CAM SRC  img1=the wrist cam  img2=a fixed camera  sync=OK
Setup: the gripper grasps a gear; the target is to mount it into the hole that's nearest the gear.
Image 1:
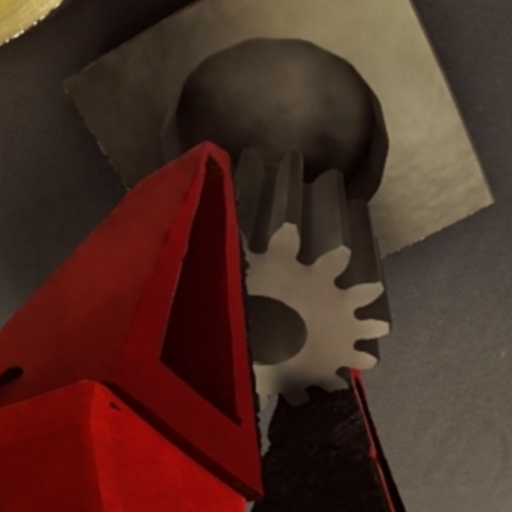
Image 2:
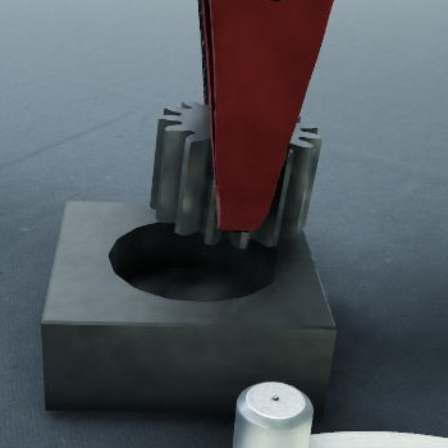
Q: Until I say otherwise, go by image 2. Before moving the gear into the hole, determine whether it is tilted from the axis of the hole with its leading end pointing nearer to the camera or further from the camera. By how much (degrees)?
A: nearer, 1°

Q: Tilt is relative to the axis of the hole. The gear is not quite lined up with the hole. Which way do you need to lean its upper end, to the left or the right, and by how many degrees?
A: To the left, 4°

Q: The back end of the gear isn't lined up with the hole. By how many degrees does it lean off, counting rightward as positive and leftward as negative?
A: +4°

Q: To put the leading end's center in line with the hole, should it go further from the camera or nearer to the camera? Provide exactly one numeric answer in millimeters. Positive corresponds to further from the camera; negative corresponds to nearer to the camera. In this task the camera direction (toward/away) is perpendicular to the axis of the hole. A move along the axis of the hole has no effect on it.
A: -15.6
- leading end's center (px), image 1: (269, 242)
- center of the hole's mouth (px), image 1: (274, 151)
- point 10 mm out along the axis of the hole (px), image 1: (273, 172)
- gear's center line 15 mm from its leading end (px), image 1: (262, 290)
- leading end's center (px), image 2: (227, 214)
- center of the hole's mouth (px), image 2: (195, 257)
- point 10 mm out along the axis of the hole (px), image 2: (197, 222)
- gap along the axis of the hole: 5.3 mm
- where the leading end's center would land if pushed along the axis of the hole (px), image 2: (225, 232)
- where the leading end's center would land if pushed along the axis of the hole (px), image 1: (269, 229)
